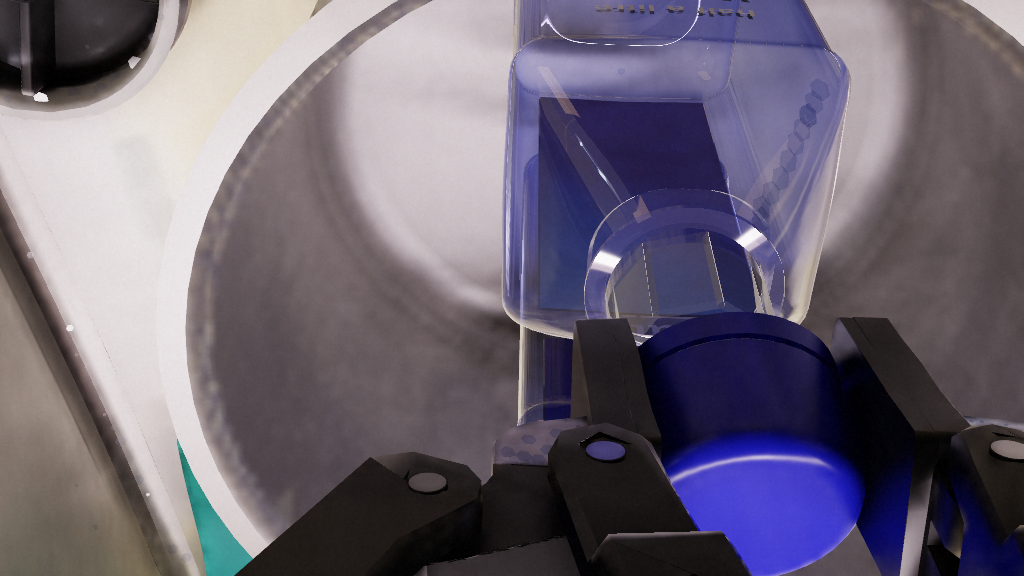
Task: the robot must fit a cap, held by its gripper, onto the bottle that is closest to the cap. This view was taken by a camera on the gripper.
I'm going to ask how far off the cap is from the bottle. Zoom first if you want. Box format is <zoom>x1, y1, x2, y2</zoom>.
<zoom>510, 206, 880, 576</zoom>
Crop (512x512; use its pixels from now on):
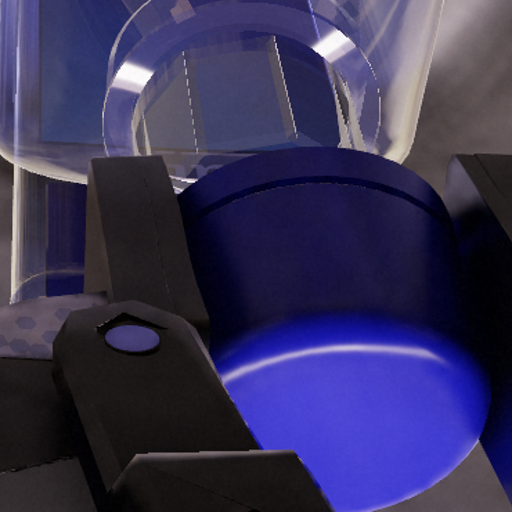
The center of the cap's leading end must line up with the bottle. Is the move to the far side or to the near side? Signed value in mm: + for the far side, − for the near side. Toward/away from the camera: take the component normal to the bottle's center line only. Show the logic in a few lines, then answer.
Leading end at (296, 257), bottle at (261, 233)
Gap along the axis ≈ 5.2 mm
Pushed straight on, it lands at (290, 227)
Its miss has a component of 0.3 px to the near side
Scale that way ≈ 7.63 px/mm
Offset = 0.3 / 7.63 = 0.0 mm
=> 0.0
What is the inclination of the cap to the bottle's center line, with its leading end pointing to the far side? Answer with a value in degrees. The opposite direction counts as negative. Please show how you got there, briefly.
If it were straight, the cap would be seen about 38° from end-on
It's seen about 49° from end-on
Its tail end leans 49 - 38 = 11° to the far side, so its leading end points to the near side
=> -11
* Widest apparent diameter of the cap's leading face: 312 px
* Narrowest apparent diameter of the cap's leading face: 206 px
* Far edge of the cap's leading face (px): (315, 352)
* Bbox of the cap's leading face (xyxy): [142, 146, 453, 355]
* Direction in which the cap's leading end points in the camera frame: [-0.01, -0.68, 0.73]
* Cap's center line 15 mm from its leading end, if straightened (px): (317, 354)
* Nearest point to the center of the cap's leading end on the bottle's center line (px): (266, 263)
